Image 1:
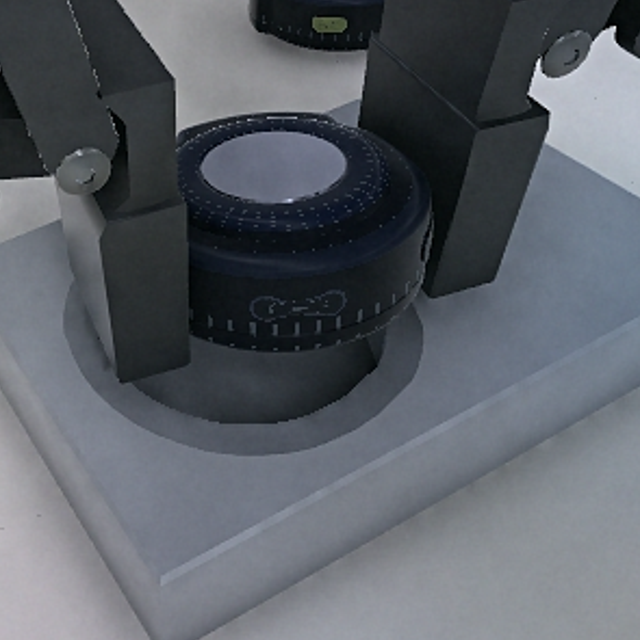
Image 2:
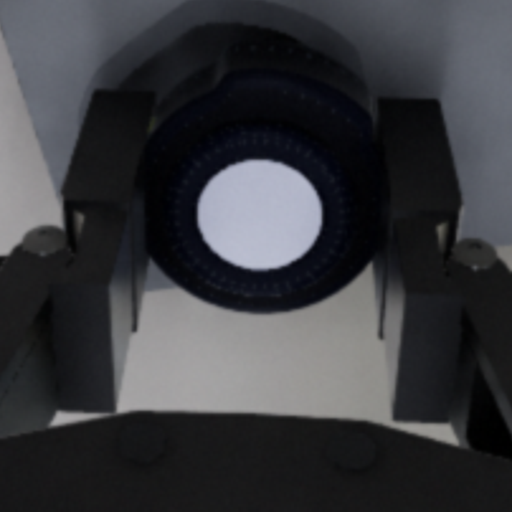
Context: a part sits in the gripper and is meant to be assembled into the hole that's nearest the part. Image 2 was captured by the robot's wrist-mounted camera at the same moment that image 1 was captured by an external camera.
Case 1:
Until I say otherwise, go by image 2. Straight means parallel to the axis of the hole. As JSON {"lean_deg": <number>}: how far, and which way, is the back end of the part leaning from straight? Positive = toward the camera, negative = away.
{"lean_deg": 9}
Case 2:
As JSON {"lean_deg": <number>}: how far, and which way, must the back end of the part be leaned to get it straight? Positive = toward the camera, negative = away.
{"lean_deg": -9}
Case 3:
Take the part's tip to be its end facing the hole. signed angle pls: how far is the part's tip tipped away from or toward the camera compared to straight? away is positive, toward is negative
+9°
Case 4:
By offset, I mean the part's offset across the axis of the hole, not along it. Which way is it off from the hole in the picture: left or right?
Right
